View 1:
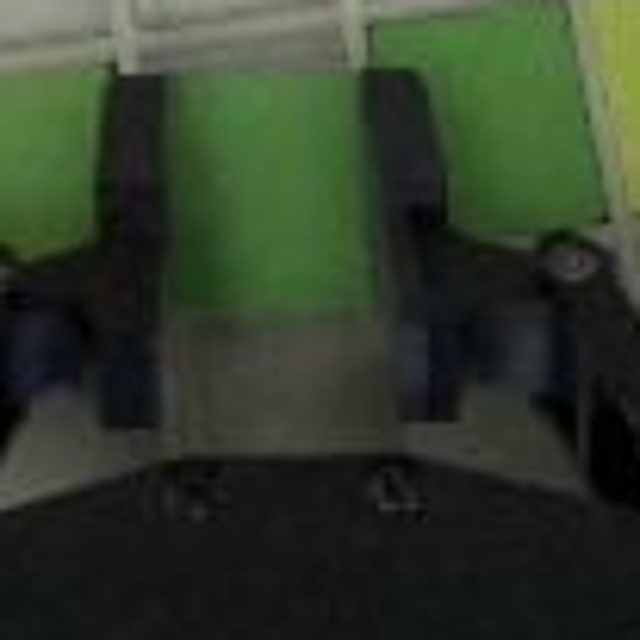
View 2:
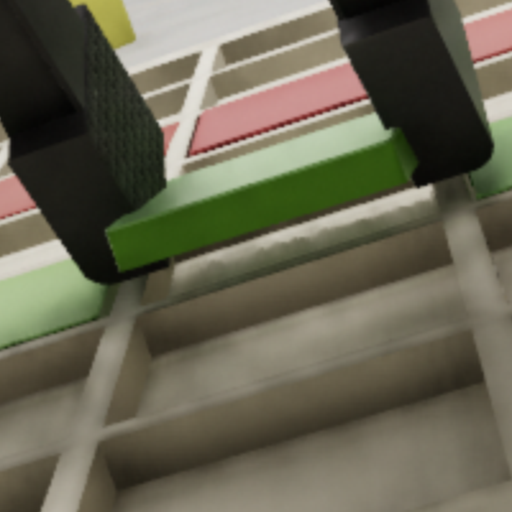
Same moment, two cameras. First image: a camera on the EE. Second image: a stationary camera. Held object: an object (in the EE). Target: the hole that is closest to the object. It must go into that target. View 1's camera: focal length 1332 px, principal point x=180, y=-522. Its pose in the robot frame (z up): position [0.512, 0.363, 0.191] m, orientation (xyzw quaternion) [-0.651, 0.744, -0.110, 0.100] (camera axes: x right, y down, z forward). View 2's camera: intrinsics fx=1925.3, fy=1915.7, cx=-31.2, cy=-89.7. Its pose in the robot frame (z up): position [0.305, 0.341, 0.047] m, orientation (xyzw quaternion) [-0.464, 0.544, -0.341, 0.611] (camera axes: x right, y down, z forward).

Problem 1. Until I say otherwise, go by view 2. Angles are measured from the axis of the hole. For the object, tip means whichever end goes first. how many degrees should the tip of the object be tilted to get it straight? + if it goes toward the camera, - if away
-6°
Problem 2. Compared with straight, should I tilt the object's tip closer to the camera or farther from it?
Farther from the camera.
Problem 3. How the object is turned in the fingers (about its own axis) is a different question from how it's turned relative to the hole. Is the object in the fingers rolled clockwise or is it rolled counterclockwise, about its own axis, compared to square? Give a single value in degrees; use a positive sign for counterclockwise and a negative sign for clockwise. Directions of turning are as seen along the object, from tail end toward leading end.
0
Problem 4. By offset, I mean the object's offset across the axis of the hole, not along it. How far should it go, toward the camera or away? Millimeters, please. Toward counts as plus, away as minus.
-3.1 mm
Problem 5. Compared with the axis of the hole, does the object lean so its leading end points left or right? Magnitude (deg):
0°
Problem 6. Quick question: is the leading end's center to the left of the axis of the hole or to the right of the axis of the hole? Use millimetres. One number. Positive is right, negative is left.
0.2
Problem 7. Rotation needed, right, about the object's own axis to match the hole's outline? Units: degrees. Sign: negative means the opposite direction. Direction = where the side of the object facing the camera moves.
7
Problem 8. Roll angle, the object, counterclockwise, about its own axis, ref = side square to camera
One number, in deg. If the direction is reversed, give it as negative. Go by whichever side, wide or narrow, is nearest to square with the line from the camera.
-12
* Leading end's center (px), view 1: x=264, y=186
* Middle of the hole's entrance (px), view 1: x=256, y=155
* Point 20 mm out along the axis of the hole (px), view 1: x=265, y=189
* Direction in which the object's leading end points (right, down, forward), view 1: [0.03, 0.38, 0.92]
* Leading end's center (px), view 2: x=283, y=201
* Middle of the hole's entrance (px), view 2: x=288, y=221
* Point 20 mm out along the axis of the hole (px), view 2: x=212, y=16
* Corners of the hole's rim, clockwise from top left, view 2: x=161, y=229, x=423, y=145, x=441, y=212, x=137, y=307
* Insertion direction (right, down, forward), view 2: [0.35, 0.94, 0.02]
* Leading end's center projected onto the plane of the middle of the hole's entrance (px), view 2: x=293, y=228
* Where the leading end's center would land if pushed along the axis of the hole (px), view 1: x=263, y=181
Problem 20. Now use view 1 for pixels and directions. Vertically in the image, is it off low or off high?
Low
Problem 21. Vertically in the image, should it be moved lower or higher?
Higher
